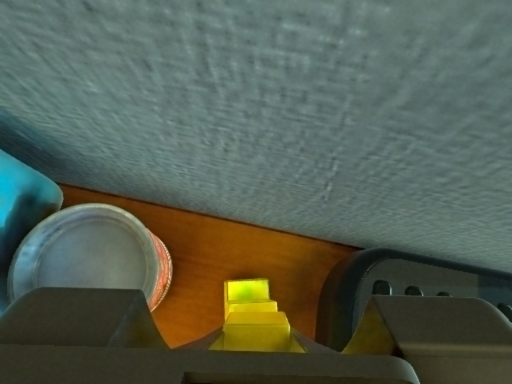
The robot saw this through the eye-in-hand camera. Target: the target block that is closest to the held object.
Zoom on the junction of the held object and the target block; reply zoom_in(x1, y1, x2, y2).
zoom_in(190, 244, 330, 384)
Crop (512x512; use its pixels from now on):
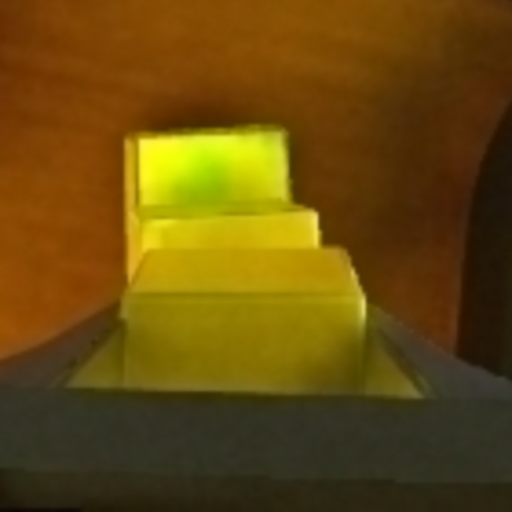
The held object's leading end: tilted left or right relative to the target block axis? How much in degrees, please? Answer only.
10° right
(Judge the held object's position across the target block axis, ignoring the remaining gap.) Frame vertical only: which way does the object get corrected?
Toward the top
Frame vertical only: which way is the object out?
Toward the bottom
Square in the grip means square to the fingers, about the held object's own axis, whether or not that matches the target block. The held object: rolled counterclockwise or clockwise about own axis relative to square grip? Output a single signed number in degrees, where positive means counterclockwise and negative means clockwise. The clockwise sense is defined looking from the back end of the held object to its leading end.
1
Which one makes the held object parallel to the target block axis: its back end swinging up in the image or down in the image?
up
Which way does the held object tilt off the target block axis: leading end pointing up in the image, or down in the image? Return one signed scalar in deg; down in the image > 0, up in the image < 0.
-5
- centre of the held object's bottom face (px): (246, 352)
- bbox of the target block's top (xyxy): [139, 206, 332, 438]
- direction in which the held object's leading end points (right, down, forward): [0.01, 0.19, 0.98]
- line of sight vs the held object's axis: 15°
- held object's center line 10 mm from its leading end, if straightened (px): (258, 366)
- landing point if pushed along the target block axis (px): (231, 334)
